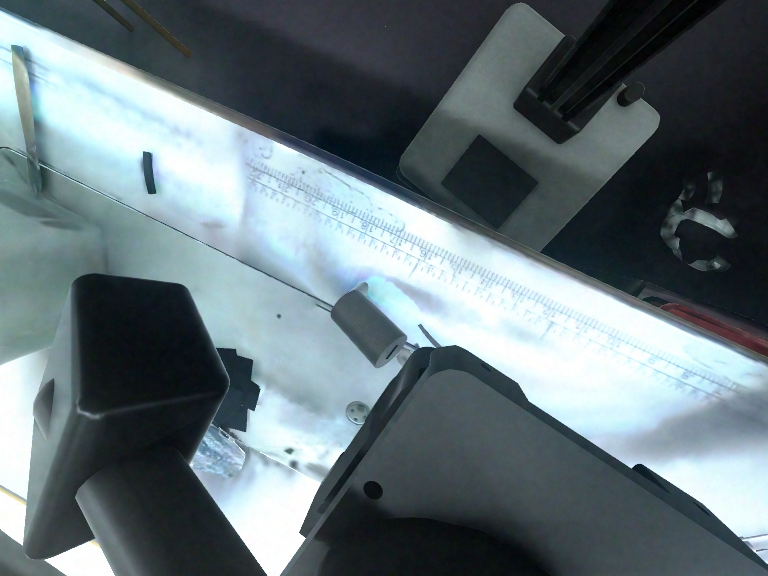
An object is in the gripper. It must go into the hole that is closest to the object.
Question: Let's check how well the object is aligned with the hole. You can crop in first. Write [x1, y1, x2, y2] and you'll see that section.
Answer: [340, 300, 440, 400]
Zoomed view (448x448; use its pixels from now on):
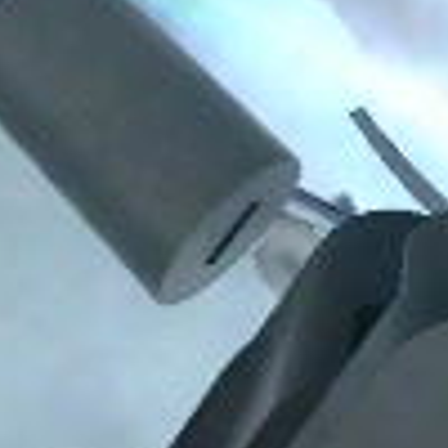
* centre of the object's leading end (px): [267, 234]
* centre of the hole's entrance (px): [232, 233]
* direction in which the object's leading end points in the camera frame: [-0.66, -0.54, 0.52]
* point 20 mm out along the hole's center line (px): [332, 337]
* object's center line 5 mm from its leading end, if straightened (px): [292, 259]
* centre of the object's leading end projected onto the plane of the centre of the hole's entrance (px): [249, 215]
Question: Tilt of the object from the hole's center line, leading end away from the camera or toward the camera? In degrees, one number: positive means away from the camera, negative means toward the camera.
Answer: 6
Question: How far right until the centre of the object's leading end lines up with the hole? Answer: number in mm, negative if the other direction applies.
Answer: -4
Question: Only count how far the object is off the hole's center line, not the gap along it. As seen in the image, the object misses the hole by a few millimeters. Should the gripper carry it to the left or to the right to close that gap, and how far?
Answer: To the left, 4 mm
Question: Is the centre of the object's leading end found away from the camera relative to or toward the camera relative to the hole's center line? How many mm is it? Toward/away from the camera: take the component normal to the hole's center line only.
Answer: Hard to tell from this view: probably between 8 mm toward and 3 mm away. I'd look again from closer, or from another side.
